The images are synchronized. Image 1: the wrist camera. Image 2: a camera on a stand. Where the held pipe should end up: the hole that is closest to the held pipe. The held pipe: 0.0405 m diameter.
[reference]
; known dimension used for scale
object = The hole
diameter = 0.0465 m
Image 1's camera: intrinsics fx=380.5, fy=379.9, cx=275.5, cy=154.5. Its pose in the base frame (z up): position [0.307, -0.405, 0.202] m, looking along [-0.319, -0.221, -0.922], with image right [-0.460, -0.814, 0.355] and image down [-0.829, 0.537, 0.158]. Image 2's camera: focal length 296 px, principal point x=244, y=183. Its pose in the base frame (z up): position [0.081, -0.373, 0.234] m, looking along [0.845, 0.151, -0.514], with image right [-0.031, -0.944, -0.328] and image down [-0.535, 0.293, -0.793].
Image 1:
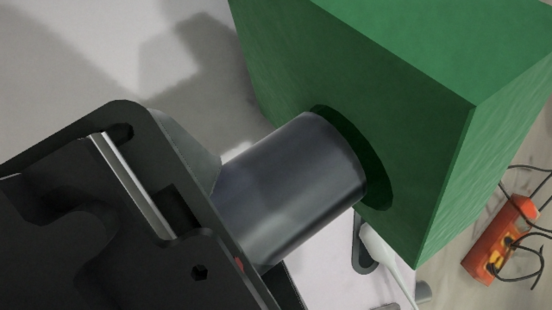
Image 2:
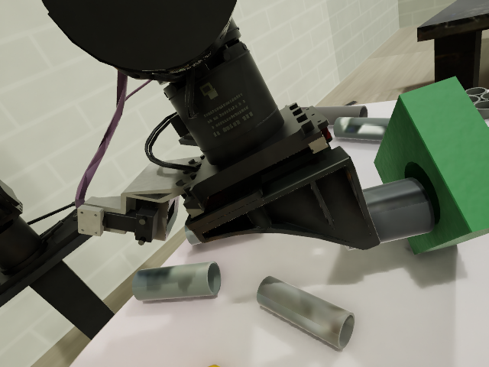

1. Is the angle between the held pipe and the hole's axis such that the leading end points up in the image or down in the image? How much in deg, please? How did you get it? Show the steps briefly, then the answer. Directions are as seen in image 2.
Leading end at x=418, y=204
30 mm back along its center line: x=376, y=214
If it were straight, that would be at x=376, y=216
The difference has a component of 1.5 px up in the image
At about 1.4 px/mm, that's 1.5 / 1.4 = 1.1 mm
Its tail end leans asin(1.1 / 30) = 2° that way, so its leading end points down in the image
Answer: Down, 2°
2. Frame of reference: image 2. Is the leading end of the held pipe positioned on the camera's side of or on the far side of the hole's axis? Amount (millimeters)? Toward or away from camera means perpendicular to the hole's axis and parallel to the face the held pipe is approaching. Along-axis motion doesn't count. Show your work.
Image 2: leading end at x=418, y=204, hole at x=420, y=193
Image 1: leading end at x=330, y=156, hole at x=347, y=158
Let g be the gap along the axis, d the offset away from image 2's camera, and s the offset downward in image 2
s ≈ 7.0 mm
In image 2 it looks 3.9 mm out along the axis: 0.94 g + 0.34 d - 0.01 s = 3.9
In image 1 it looks -4.6 mm across the axis (down is positive): -0.95 d + 0.3 s = -4.6
Solving: g = 1.7 mm, d = 7.1 mm
Answer: Far side, 7.1 mm
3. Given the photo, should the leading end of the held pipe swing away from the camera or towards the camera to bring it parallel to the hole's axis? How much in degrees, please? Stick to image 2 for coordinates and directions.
Towards, 2°
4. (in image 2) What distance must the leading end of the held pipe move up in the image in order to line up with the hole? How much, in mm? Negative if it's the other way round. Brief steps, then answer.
Leading end at x=418, y=204, hole at x=420, y=193
Gap along the axis ≈ 1.6 mm
Pushed straight in, it lands at x=420, y=203
Its miss has a component of 10.1 px down in the image
Scale that way ≈ 1.44 px/mm
Offset = 10.1 / 1.44 = 7.0 mm
Answer: +7.0
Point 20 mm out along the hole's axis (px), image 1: x=304, y=188
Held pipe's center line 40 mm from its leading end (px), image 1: x=247, y=214
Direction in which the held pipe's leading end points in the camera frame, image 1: [0.80, -0.54, 0.26]
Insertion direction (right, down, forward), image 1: [0.81, -0.54, 0.22]
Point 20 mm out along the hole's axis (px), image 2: x=391, y=201
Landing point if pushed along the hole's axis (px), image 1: x=333, y=153
